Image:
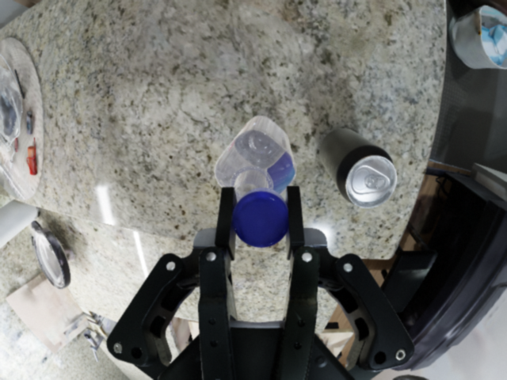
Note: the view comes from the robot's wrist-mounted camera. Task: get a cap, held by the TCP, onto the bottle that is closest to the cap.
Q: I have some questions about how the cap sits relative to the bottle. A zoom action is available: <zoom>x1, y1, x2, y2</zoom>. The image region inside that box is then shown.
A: <zoom>230, 150, 350, 270</zoom>
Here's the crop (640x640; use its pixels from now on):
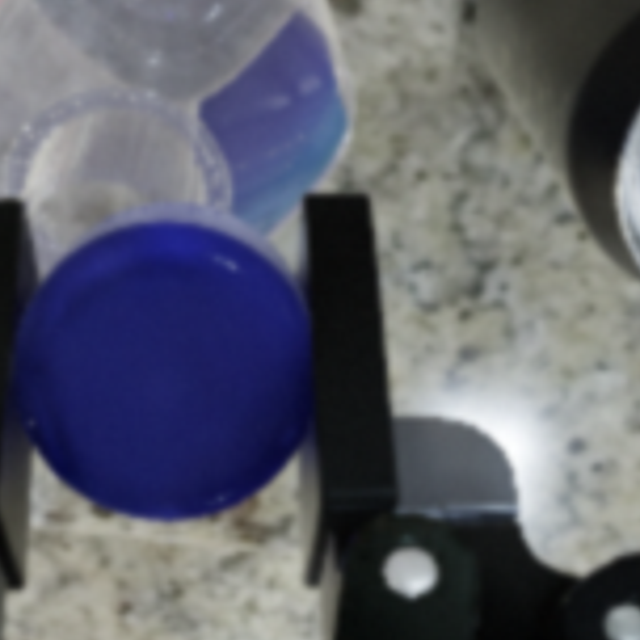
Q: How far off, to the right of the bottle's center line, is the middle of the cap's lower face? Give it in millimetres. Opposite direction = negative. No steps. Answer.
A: 10.0
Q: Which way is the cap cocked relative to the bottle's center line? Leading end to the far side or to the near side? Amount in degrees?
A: 19° to the far side
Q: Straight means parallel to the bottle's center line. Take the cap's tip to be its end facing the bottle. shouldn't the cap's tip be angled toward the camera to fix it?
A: yes
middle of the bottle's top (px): [100, 259]
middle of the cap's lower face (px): [171, 338]
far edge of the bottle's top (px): [88, 343]
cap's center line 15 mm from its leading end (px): [167, 366]
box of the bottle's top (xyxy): [2, 167, 200, 344]
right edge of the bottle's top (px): [199, 275]
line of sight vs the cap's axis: 11°
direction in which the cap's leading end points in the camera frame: [0.07, -0.09, 0.99]
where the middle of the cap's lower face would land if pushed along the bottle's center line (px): [179, 264]
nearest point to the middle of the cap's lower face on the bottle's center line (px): [84, 331]
